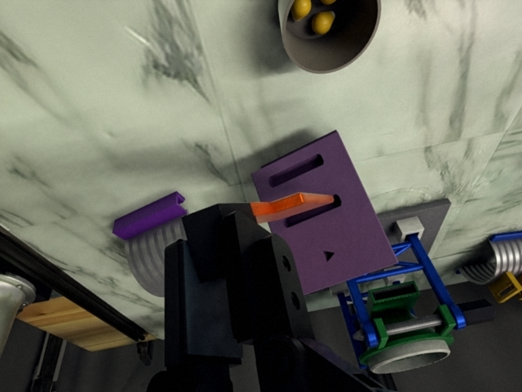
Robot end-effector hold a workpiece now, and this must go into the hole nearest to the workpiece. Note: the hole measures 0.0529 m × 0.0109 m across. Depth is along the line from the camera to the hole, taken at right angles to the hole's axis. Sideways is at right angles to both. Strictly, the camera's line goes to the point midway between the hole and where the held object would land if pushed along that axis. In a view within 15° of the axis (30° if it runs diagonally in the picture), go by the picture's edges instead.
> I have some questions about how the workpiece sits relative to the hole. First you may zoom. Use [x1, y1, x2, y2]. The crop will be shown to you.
[180, 30, 390, 240]
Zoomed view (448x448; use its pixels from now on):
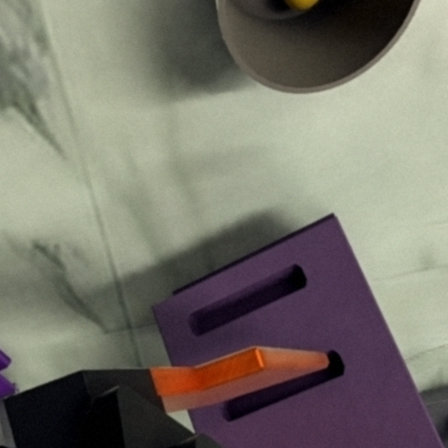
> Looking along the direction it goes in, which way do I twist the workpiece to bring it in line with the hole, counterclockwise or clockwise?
Twist it 5° counterclockwise.
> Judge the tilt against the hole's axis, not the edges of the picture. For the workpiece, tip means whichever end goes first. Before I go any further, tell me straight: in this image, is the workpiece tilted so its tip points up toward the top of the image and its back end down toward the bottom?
Yes
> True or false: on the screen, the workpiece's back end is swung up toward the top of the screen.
False
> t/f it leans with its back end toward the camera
true
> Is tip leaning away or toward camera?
away
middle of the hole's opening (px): (279, 386)
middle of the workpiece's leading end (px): (266, 378)
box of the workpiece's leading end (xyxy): [206, 350, 331, 405]
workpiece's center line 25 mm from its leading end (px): (249, 380)
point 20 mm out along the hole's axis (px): (267, 379)
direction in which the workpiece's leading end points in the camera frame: [0.36, 0.01, 0.93]
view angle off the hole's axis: 15°
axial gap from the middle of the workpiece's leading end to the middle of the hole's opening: 20 mm
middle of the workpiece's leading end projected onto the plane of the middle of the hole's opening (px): (278, 385)
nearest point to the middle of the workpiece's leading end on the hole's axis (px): (267, 379)
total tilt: 10°
